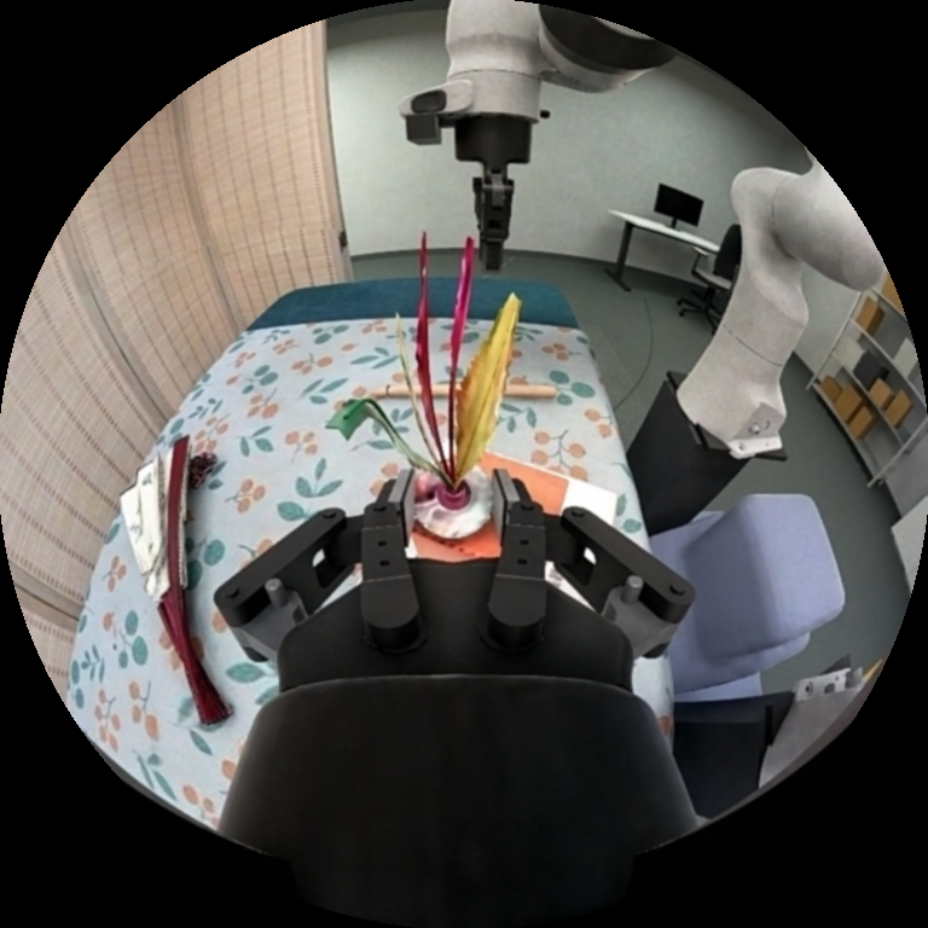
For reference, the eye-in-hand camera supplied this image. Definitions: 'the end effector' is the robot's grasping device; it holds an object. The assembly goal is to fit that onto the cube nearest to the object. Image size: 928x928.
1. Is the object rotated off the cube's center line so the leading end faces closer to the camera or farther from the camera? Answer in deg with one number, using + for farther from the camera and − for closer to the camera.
10

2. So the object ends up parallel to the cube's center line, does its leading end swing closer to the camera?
Yes

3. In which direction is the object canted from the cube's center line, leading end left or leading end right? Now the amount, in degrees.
2° left

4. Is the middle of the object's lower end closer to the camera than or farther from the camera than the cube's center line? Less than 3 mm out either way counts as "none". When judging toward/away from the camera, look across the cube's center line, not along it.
Closer

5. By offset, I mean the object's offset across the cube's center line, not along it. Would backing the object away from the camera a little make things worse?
No
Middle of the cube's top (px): (494, 503)
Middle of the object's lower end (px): (455, 502)
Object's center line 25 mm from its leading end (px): (455, 483)
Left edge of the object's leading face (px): (418, 499)
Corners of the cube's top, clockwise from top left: (460, 441), (570, 478), (538, 582), (407, 529)
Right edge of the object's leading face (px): (493, 505)
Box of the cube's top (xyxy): [407, 441, 570, 582]
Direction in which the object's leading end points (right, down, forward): [-0.02, 0.46, 0.89]
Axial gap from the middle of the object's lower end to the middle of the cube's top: 10 mm
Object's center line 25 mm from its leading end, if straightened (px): (454, 474)
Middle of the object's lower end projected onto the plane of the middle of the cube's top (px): (456, 512)
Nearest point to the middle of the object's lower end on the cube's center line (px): (496, 493)
